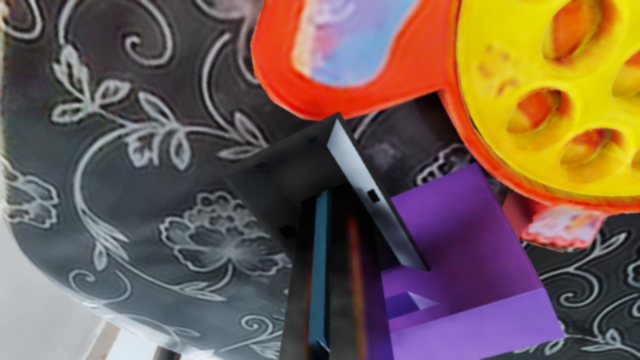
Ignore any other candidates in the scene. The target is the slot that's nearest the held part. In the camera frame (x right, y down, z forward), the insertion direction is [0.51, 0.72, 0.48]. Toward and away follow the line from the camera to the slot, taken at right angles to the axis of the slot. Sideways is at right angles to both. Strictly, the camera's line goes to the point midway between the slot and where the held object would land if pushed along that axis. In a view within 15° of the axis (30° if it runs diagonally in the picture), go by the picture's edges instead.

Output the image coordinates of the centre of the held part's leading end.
(376, 279)
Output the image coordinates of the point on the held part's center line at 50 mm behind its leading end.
(306, 179)
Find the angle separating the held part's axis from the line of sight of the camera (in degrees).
46°
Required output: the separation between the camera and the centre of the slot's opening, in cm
14.7 cm
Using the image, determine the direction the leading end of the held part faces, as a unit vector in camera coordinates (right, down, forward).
[0.50, 0.73, 0.46]
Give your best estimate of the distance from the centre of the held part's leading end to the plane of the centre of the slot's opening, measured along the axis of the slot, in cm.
0.26 cm
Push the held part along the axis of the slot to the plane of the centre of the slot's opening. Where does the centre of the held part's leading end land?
(379, 284)
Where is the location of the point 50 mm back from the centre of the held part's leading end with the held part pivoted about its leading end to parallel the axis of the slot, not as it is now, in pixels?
(304, 182)
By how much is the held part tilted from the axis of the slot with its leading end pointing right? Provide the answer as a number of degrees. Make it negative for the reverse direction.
-1
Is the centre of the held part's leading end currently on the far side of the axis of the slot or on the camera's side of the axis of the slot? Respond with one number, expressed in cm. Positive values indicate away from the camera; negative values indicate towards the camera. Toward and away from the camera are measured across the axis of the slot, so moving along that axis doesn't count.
1.01
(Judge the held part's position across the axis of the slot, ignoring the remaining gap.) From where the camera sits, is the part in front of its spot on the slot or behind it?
behind
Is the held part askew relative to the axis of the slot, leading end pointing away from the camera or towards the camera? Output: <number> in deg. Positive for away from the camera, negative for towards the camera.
-1
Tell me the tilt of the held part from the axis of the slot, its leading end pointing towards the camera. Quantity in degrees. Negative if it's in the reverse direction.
1
